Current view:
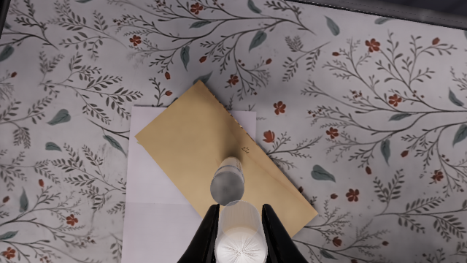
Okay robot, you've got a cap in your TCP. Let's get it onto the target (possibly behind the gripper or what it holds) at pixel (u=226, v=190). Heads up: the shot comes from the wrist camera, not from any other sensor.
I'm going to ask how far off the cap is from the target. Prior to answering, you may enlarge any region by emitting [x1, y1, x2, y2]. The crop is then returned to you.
[190, 143, 310, 263]
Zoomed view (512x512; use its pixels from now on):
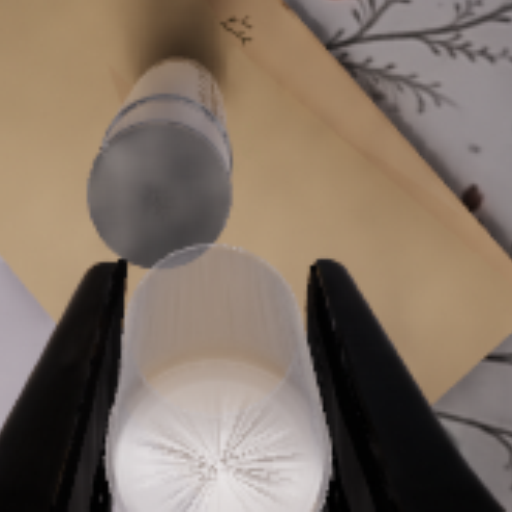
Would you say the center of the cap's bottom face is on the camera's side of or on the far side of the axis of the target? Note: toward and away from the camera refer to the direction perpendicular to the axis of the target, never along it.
Far side
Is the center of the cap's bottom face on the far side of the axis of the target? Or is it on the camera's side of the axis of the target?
Far side
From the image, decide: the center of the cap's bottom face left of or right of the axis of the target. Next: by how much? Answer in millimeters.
Right, 9.5 mm
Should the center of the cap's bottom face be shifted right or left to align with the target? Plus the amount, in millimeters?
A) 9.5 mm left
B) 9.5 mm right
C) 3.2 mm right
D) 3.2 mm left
A
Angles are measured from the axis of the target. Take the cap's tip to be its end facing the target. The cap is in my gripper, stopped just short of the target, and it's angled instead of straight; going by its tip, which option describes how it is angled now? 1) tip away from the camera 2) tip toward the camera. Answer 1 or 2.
2
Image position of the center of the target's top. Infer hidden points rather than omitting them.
x=157, y=201
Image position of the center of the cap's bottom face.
x=213, y=331
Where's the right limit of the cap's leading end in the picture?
x=302, y=337
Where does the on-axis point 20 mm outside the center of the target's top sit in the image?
x=147, y=251
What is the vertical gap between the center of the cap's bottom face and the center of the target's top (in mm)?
5.2 mm
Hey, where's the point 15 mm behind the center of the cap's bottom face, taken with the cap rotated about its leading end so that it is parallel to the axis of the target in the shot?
x=215, y=391
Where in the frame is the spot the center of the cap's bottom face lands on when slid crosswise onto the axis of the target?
x=155, y=212
